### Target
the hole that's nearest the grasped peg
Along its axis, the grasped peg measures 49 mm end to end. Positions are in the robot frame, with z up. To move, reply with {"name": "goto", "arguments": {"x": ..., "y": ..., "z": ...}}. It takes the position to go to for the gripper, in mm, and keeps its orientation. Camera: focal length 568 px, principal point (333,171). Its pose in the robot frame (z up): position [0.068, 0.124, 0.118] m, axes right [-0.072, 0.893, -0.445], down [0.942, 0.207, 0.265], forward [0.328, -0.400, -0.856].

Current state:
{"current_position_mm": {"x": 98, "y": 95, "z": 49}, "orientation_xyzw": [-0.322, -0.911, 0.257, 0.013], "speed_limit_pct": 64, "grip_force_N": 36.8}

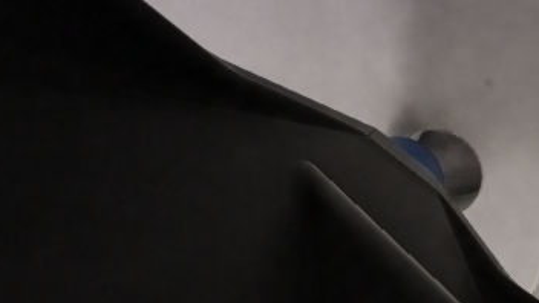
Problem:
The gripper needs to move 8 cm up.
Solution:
{"name": "goto", "arguments": {"x": 98, "y": 95, "z": 129}}
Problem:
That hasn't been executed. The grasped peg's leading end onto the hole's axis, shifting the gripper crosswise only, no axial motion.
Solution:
{"name": "goto", "arguments": {"x": 98, "y": 99, "z": 49}}
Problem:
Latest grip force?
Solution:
36.8 N
